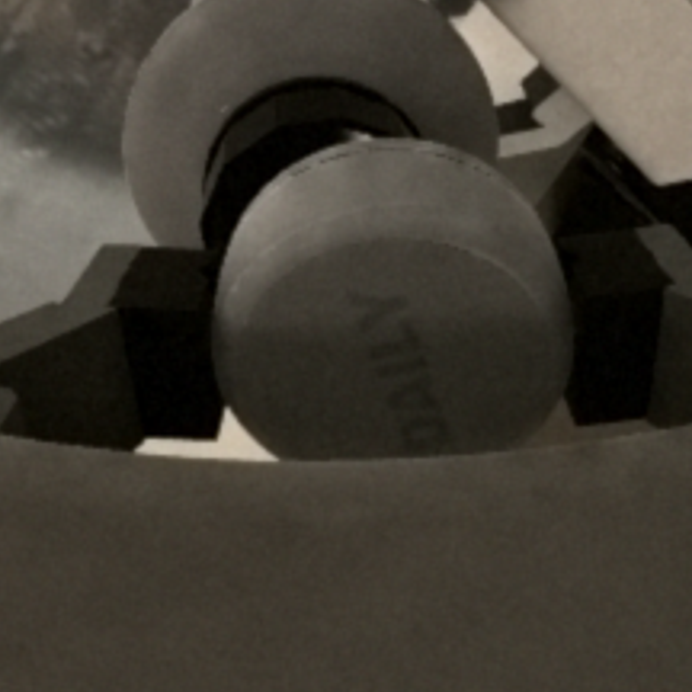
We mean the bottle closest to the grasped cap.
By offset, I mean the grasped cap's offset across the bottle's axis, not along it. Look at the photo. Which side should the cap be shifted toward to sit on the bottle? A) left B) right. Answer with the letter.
A

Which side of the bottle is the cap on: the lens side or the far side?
the far side

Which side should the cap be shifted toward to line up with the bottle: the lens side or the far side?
the lens side

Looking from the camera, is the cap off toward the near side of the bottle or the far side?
Far side

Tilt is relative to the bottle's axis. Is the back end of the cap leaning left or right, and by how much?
Left, 7°

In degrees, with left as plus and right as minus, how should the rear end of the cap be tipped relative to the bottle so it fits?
-7°
